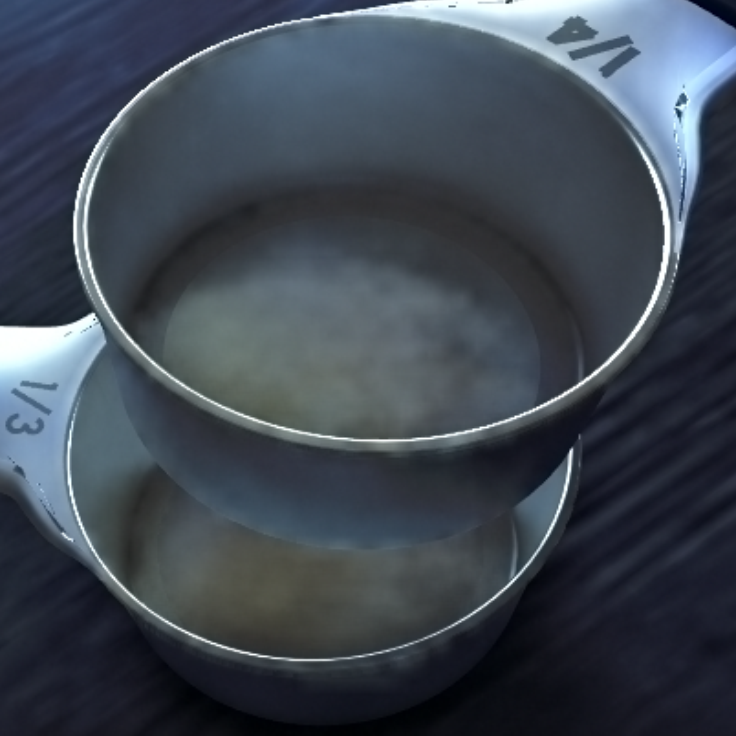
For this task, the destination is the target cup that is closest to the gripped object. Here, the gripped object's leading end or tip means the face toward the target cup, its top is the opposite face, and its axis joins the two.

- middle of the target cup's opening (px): [308, 432]
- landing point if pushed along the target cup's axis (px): [348, 424]
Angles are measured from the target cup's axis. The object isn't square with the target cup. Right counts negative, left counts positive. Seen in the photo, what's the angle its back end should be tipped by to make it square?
5.2°
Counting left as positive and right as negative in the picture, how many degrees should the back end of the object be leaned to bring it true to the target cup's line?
5.2°
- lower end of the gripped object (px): [347, 355]
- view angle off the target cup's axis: 34.0°
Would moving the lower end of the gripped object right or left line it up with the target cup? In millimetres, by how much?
5.1 mm left
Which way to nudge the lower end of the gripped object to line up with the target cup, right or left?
left
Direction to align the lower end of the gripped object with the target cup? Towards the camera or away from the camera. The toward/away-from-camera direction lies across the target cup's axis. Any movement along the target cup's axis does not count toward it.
towards
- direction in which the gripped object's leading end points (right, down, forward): [0.11, 0.53, 0.84]
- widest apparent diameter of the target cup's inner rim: 500 px
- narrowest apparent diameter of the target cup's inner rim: 406 px
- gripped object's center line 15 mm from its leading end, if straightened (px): [345, 271]
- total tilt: 5.2°
